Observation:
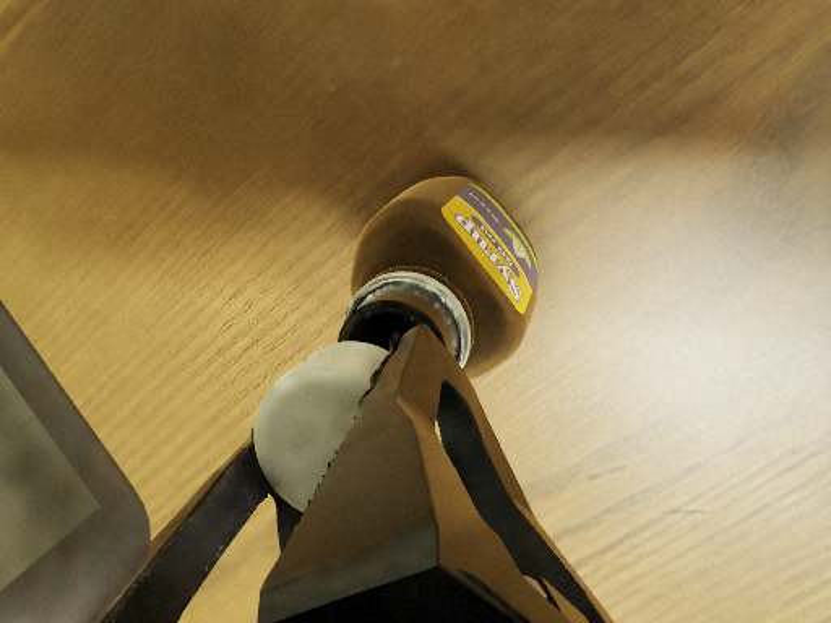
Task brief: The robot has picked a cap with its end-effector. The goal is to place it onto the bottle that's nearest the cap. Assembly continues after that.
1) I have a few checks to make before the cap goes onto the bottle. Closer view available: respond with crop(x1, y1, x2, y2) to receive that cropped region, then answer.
crop(230, 250, 560, 580)
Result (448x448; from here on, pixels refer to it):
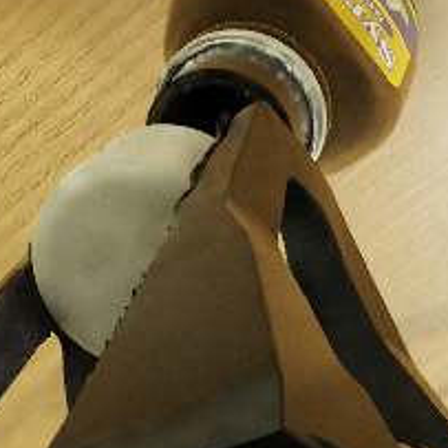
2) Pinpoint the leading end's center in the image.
(174, 226)
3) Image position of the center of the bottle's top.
(218, 144)
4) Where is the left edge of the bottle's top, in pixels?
(143, 137)
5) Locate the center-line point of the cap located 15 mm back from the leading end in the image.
(132, 267)
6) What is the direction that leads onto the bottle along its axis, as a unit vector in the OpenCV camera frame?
[0.23, -0.30, 0.92]
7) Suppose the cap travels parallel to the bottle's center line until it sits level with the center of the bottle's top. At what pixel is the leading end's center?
(212, 172)
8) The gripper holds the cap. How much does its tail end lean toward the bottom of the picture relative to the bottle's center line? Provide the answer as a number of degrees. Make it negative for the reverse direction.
-4.4
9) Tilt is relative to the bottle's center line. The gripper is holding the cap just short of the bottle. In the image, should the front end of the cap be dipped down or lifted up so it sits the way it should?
up
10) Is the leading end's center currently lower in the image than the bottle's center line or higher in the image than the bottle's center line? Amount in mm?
lower, 4.8 mm
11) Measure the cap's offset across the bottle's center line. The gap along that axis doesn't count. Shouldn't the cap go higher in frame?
Yes
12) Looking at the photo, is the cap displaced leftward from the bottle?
Yes
